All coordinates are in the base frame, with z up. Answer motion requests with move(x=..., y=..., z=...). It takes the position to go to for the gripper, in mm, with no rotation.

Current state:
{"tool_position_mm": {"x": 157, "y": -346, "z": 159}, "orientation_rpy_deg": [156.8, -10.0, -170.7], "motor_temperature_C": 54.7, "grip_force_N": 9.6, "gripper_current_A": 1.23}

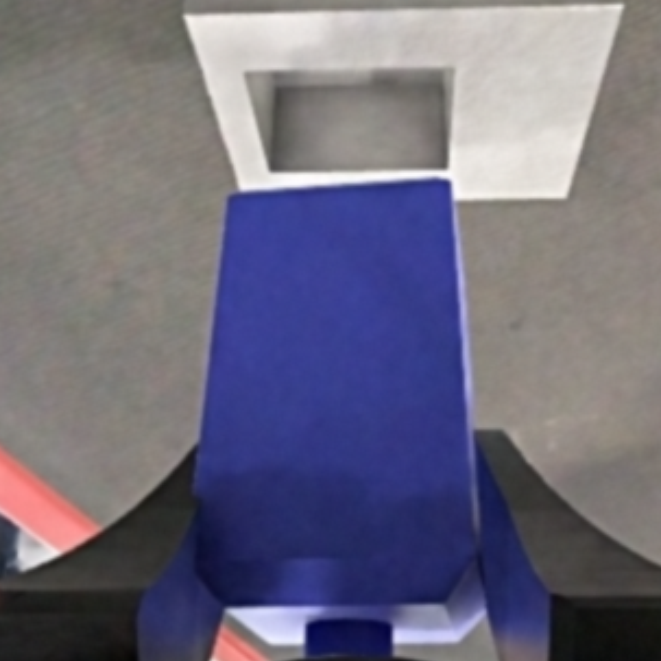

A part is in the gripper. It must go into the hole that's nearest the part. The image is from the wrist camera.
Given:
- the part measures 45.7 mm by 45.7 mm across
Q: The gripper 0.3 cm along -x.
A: move(x=154, y=-346, z=159)
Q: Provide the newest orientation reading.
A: [156.8, -10.0, -170.7]
